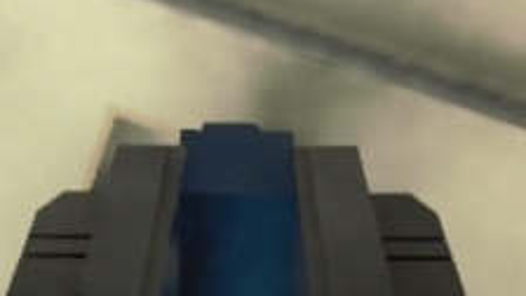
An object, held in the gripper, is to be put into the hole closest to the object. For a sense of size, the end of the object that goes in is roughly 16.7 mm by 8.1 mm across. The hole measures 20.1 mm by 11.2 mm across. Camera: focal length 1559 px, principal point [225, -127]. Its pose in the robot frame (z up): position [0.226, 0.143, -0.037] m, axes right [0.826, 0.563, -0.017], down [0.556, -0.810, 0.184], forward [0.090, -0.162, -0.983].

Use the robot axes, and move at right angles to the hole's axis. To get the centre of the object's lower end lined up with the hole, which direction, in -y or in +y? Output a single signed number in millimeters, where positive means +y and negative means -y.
-10.7
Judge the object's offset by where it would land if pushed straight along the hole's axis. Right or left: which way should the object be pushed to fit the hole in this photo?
It should be pushed to the left.
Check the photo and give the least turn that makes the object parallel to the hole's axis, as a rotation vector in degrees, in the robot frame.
[0, -1, 0]
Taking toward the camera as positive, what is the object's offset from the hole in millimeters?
6.0 mm
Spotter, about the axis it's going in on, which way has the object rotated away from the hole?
Counterclockwise
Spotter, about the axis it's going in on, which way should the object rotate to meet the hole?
Clockwise
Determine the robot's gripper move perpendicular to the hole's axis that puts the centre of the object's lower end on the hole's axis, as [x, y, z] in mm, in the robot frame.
[-7.3, -10.7, 0.0]
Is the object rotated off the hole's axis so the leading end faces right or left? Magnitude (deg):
1° left
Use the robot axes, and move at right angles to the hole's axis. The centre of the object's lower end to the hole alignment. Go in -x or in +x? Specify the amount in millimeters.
7.3 mm -x
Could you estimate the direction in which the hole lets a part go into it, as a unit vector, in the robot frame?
[0.00, 0.00, -1.00]
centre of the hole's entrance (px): [134, 209]
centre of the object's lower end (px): [237, 193]
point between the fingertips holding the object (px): [236, 265]
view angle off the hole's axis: 23°
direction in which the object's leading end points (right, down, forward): [0.01, -0.19, 0.98]
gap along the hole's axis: 6.5 mm
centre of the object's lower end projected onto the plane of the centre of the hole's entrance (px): [238, 171]
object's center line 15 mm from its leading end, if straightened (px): [236, 250]
